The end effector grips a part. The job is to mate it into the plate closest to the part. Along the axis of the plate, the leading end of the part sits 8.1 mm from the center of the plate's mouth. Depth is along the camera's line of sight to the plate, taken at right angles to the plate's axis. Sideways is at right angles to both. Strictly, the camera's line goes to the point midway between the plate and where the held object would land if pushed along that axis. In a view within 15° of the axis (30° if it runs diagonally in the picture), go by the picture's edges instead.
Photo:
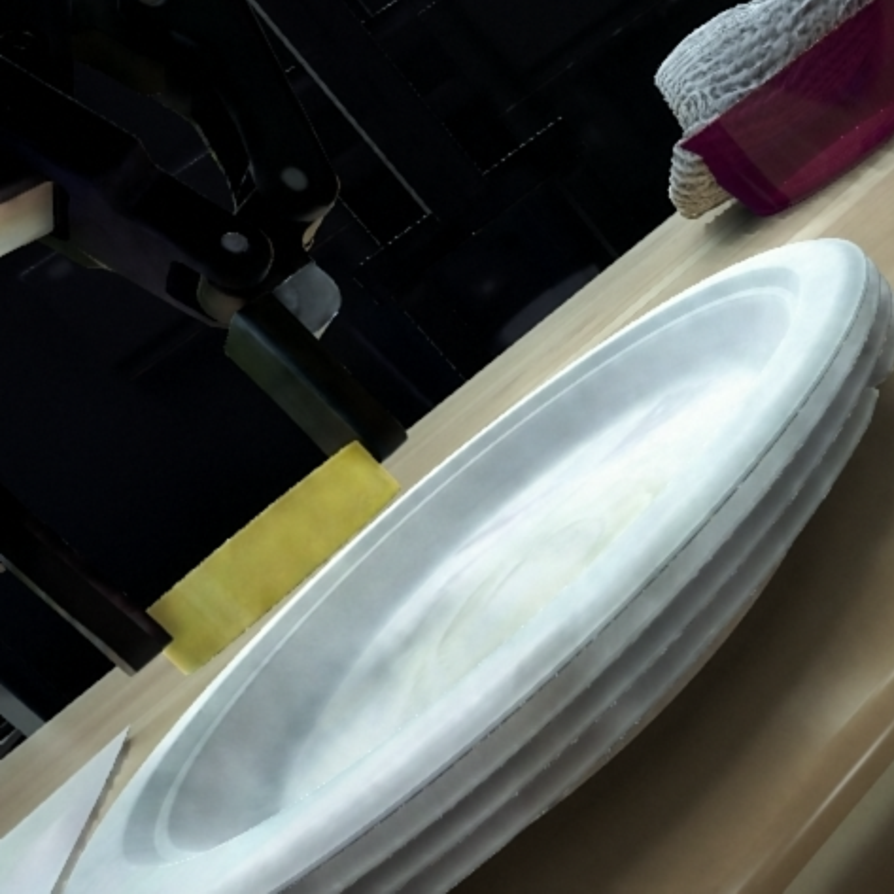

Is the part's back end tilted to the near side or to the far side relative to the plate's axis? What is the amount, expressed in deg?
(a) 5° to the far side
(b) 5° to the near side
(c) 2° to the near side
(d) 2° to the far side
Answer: a

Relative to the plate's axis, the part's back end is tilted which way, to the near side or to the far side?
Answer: far side

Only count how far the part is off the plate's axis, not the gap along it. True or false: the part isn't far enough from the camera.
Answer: False

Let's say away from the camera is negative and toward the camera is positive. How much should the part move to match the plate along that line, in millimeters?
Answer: +24.9 mm

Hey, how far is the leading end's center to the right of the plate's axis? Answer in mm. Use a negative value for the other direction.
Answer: -31.2

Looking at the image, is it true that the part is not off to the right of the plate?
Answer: Yes
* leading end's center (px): x=302, y=575
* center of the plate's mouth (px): x=490, y=499
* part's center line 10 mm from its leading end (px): x=262, y=536
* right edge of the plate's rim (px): x=738, y=274
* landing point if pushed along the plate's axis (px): x=332, y=606
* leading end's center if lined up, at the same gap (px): x=459, y=465
